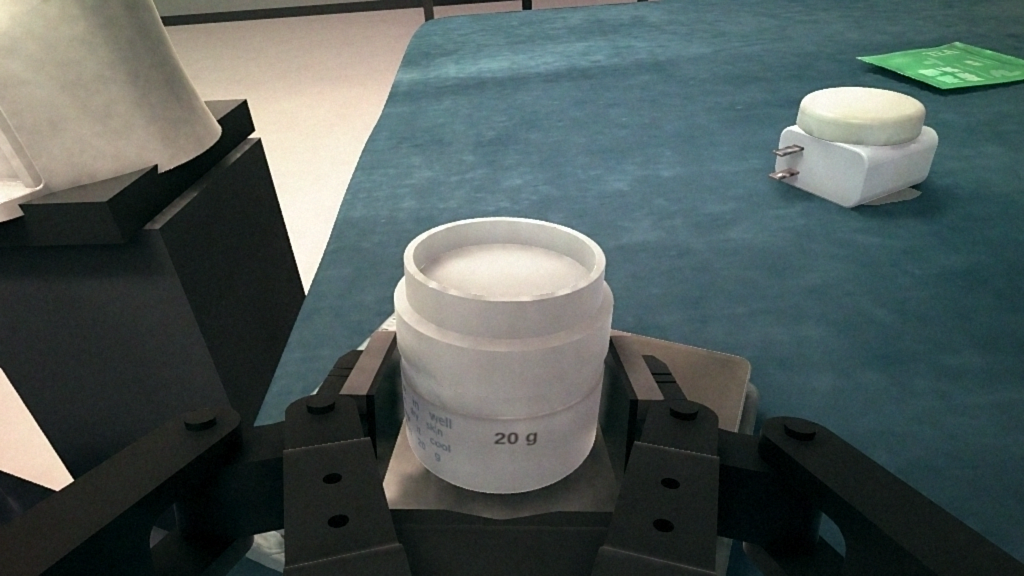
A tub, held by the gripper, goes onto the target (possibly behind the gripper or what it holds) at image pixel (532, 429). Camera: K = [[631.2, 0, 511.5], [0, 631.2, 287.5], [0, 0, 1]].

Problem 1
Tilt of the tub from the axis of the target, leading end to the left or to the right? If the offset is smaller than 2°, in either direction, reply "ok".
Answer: left
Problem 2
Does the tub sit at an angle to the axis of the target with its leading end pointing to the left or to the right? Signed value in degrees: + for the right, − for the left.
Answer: -5
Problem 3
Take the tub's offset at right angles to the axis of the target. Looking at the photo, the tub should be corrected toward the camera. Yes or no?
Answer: No
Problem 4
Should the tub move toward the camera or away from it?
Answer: away
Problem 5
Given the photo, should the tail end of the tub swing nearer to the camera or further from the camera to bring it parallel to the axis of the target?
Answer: nearer
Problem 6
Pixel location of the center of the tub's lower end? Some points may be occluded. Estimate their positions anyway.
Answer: (501, 428)
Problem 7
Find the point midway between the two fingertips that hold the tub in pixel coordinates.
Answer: (503, 376)
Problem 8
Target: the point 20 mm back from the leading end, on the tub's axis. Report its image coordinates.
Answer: (502, 363)
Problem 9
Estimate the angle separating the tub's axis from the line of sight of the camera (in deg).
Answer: 50
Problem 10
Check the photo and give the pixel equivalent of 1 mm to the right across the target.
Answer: 3.7
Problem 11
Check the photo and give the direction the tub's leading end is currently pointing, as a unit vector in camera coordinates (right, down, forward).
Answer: [-0.03, 0.89, 0.46]
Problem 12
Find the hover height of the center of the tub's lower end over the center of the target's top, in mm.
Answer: 6.4
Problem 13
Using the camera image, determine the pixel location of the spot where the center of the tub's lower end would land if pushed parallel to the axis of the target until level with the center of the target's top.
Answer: (502, 446)
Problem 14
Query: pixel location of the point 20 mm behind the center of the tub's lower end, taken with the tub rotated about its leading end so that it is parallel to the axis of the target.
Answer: (495, 368)
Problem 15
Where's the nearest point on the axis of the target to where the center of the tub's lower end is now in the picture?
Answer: (531, 412)
